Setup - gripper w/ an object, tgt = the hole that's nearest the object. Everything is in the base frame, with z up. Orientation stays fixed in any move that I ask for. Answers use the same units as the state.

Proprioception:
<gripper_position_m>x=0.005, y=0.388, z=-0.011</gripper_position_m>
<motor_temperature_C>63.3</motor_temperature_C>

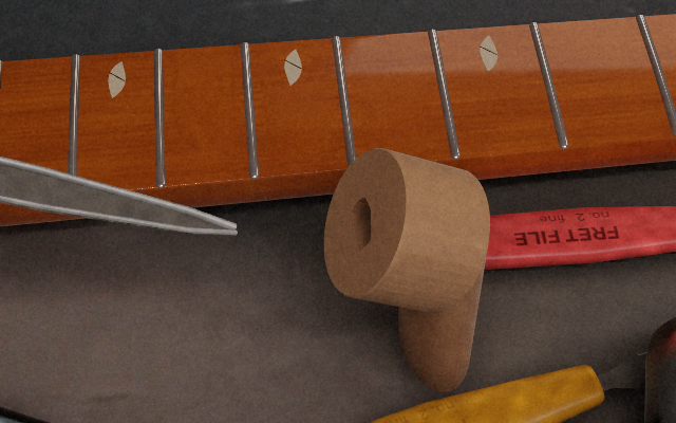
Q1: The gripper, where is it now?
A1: x=0.005, y=0.388, z=-0.011
